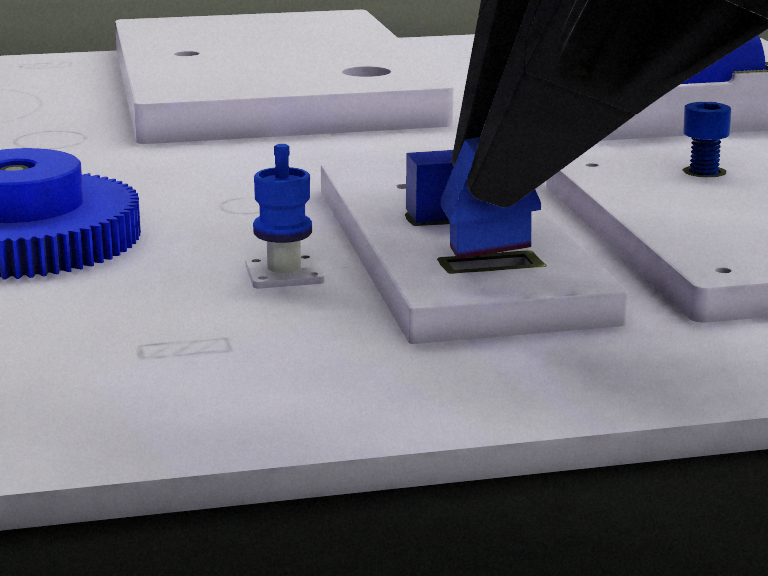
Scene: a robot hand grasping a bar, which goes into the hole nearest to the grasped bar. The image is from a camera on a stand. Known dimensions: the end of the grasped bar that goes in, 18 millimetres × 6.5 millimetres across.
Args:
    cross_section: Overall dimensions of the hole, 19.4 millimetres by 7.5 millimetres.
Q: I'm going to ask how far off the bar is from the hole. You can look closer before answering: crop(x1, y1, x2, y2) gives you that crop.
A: crop(390, 140, 560, 310)
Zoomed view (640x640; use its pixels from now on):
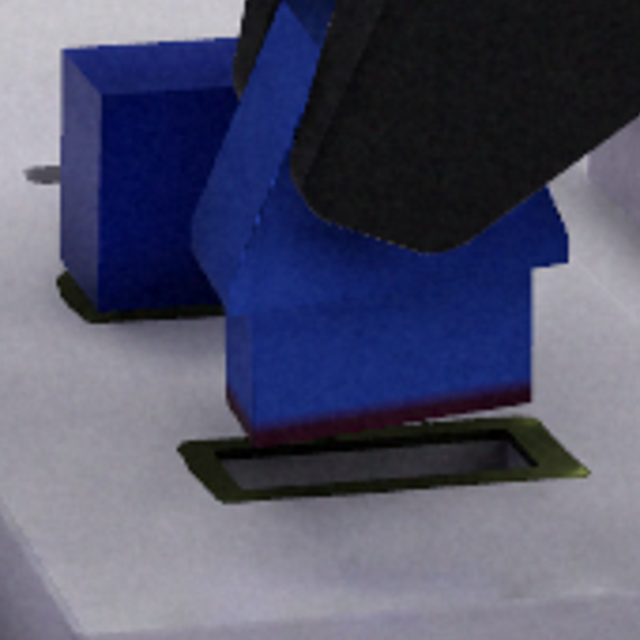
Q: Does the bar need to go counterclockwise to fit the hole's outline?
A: No
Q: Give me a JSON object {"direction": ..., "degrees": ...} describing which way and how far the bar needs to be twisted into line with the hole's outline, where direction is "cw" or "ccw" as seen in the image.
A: {"direction": "cw", "degrees": 3}
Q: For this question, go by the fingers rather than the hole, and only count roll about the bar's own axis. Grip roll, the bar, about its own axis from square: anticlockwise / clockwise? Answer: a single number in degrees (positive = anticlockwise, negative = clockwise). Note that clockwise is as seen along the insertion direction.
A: 2
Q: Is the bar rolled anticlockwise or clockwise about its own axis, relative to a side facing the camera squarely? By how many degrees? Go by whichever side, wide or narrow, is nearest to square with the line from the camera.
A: Anticlockwise, 18 deg
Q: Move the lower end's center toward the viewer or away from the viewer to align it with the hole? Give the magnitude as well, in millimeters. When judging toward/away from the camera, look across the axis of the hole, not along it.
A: Away, 1.8 mm
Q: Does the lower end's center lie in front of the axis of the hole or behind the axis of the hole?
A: In front
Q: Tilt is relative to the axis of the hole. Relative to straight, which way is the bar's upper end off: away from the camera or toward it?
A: Its upper end is off toward the camera.
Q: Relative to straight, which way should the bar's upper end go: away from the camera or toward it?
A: Its upper end should go away from the camera.
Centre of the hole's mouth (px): (375, 458)
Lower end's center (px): (378, 402)
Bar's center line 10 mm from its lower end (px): (377, 257)
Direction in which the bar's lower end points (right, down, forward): [0.04, 0.86, 0.50]
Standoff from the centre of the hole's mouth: 4.3 mm
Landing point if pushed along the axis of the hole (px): (376, 468)
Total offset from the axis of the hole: 1.8 mm
